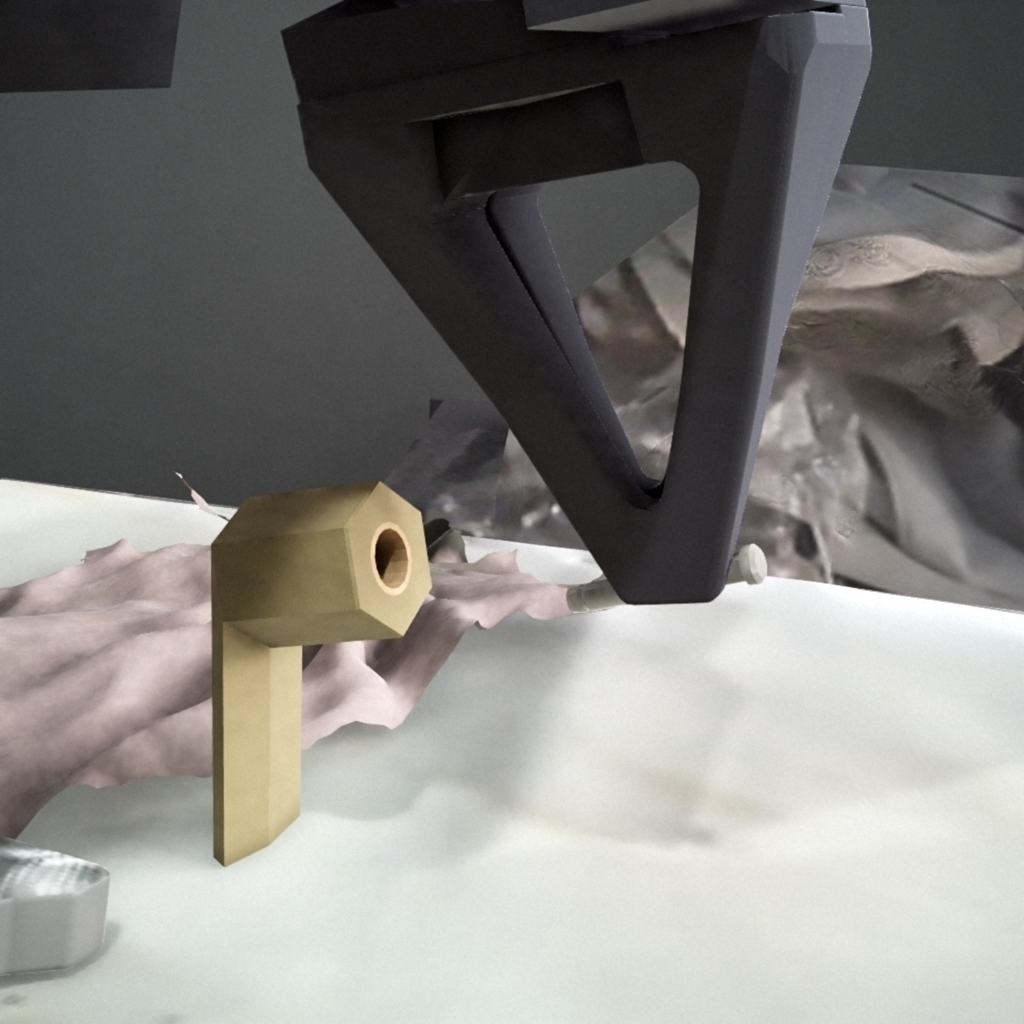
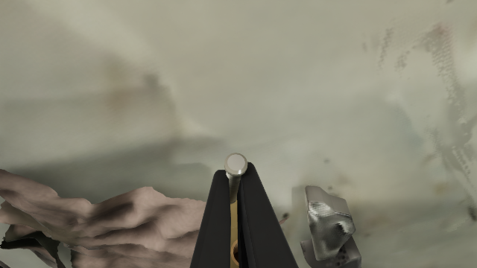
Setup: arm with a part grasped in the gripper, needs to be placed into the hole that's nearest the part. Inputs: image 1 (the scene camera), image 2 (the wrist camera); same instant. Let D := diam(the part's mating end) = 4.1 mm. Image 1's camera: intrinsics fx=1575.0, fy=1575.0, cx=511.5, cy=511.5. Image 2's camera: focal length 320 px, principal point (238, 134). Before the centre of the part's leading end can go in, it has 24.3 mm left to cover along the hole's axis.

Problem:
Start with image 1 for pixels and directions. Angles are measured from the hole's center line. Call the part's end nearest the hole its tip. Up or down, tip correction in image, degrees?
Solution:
Up 5°
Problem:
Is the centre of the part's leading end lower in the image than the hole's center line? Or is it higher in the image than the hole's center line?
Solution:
Lower
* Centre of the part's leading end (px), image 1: (572, 600)
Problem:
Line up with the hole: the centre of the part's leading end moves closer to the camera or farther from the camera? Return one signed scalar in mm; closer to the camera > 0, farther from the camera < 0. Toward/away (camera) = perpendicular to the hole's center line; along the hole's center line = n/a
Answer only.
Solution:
9
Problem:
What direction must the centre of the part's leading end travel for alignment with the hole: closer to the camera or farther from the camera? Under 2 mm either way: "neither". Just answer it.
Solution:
Closer
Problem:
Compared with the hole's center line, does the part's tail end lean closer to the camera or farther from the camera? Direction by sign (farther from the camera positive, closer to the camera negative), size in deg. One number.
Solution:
-1
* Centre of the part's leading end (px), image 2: (230, 198)
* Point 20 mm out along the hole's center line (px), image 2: (251, 236)
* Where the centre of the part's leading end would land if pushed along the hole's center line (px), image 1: (429, 613)
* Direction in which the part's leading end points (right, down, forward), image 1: [-0.86, 0.20, 0.48]
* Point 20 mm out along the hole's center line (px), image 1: (509, 545)
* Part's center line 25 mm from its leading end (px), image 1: (730, 569)
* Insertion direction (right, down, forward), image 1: [-0.87, 0.11, 0.47]
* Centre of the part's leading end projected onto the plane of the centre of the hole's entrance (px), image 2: (226, 223)
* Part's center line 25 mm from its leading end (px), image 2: (235, 169)
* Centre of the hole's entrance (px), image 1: (391, 558)
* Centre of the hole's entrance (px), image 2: (245, 252)
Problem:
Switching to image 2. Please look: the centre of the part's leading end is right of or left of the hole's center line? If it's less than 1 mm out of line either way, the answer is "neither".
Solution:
Left
